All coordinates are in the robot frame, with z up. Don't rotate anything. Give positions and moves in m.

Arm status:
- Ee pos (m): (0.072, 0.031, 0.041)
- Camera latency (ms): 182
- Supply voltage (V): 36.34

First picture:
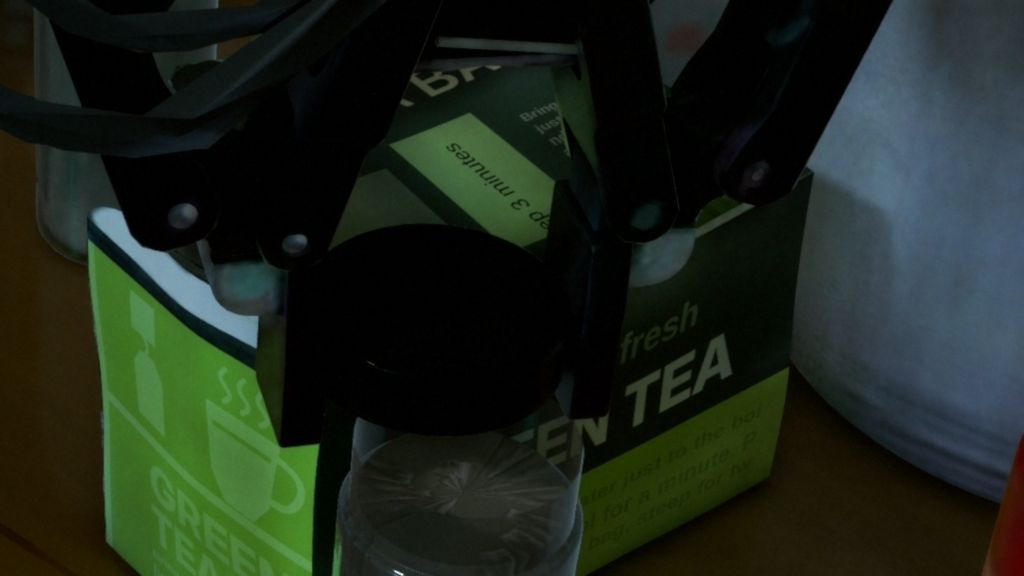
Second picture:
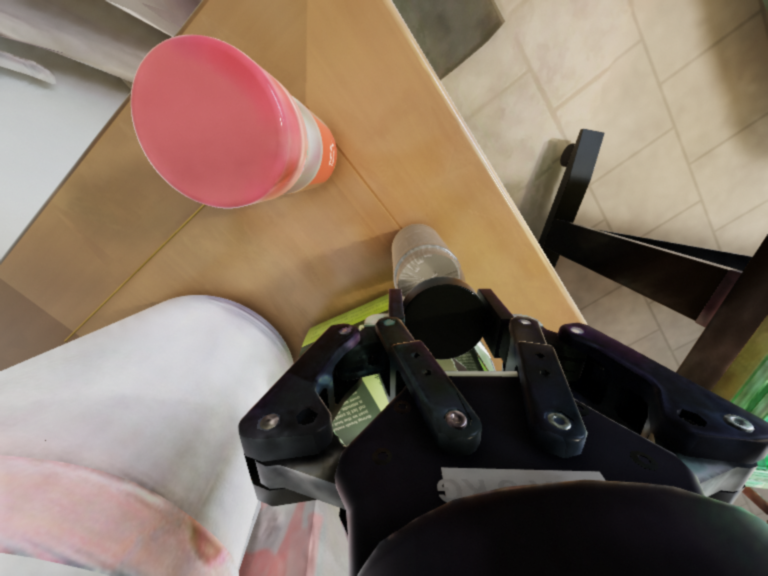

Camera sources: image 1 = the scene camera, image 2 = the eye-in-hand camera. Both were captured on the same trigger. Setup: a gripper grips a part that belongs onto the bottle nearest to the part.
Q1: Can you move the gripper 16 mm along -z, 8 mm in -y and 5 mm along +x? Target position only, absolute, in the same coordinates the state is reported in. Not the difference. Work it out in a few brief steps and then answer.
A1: Now at (0.072, 0.031, 0.041)
Move by (0.005, -0.008, -0.016)
x: 0.072 + 0.005 = 0.077
y: 0.031 - 0.008 = 0.023
z: 0.041 - 0.016 = 0.025
Answer: (0.077, 0.023, 0.025)
